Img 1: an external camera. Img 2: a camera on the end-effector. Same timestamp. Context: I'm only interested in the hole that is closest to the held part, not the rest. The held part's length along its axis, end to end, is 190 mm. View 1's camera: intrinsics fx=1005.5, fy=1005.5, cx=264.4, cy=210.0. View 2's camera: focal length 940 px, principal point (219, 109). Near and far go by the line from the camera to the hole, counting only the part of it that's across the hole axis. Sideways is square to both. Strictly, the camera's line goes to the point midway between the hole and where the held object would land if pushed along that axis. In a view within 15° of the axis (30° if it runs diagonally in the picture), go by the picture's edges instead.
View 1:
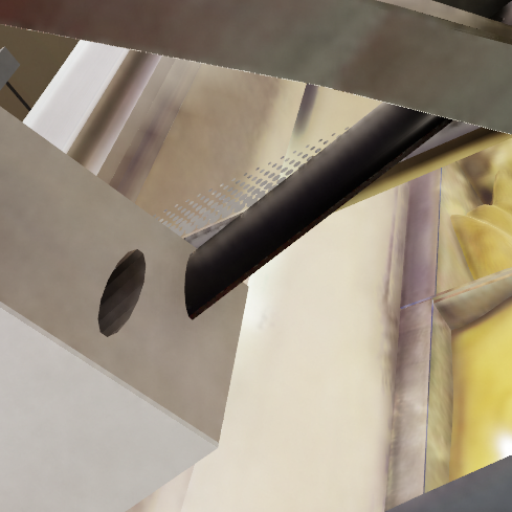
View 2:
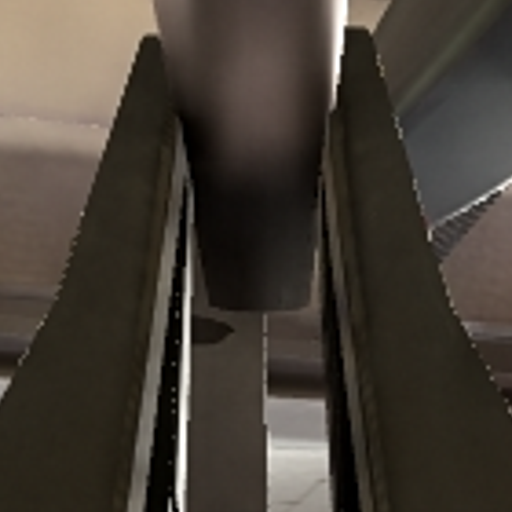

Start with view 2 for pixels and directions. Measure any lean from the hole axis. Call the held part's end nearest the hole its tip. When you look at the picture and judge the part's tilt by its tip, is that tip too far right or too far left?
The tip is too far right.
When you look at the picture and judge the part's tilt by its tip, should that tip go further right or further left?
The tip should go further left.
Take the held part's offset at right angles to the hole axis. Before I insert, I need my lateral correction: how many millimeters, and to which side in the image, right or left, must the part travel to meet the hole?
9.7 mm, left
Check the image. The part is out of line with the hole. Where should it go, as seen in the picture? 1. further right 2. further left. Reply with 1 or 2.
2
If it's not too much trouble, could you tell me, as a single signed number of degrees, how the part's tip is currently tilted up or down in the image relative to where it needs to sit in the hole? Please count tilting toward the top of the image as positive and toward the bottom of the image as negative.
-8°
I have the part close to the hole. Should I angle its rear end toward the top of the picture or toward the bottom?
Bottom
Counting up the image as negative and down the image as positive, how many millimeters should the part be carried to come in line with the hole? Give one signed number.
+2.1 mm
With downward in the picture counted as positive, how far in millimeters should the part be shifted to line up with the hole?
+2.1 mm
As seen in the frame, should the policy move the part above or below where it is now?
Below
